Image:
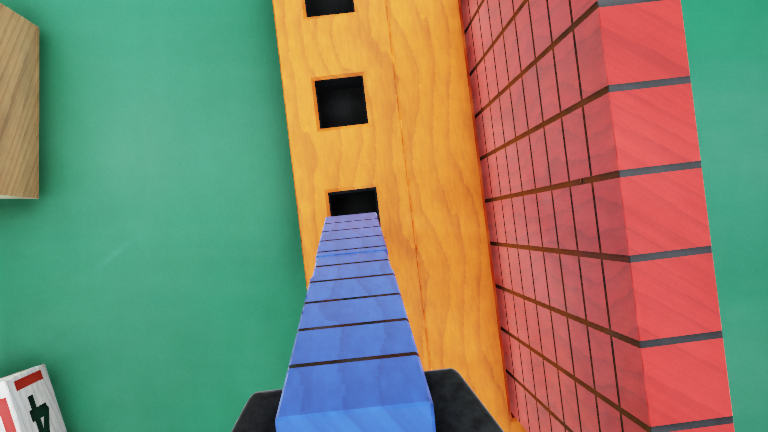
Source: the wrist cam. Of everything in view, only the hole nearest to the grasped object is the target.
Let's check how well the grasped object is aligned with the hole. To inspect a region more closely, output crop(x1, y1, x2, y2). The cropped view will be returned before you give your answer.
crop(270, 170, 450, 350)
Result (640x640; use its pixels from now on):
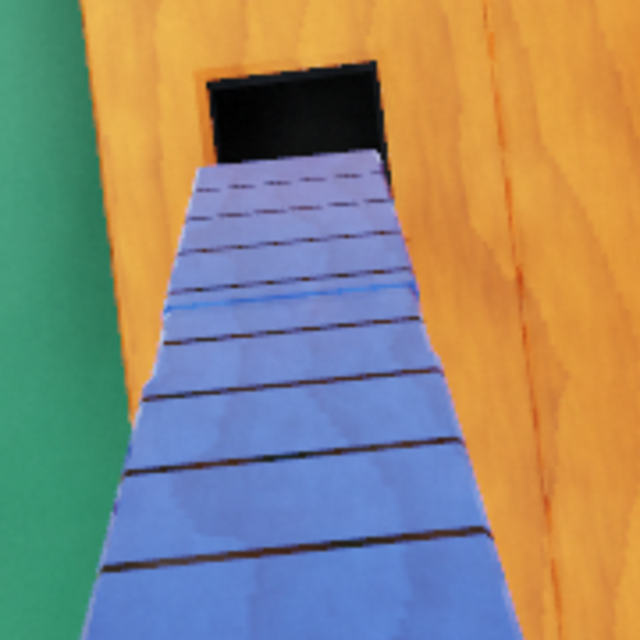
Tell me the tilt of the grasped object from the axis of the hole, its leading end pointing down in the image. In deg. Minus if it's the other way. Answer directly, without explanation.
-8
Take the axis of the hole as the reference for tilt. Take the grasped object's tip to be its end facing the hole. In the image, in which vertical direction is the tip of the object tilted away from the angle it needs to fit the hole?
Up
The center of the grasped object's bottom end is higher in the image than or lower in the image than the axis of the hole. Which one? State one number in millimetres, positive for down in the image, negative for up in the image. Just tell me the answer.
7.7
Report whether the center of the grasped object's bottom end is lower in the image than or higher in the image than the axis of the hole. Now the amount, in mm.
Lower, 7.7 mm
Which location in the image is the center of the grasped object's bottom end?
(296, 247)
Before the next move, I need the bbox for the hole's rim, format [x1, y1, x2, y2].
[199, 53, 403, 257]
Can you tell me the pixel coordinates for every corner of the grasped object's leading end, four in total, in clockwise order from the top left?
(196, 166), (378, 149), (395, 327), (215, 345)
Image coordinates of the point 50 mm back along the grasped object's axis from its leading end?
(301, 381)
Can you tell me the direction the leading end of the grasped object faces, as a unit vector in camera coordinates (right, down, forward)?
[-0.05, -0.12, 0.99]
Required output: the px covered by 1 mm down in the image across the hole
11.2
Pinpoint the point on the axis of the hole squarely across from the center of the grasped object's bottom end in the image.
(302, 147)
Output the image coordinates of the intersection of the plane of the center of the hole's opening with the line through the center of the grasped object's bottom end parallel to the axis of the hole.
(297, 241)
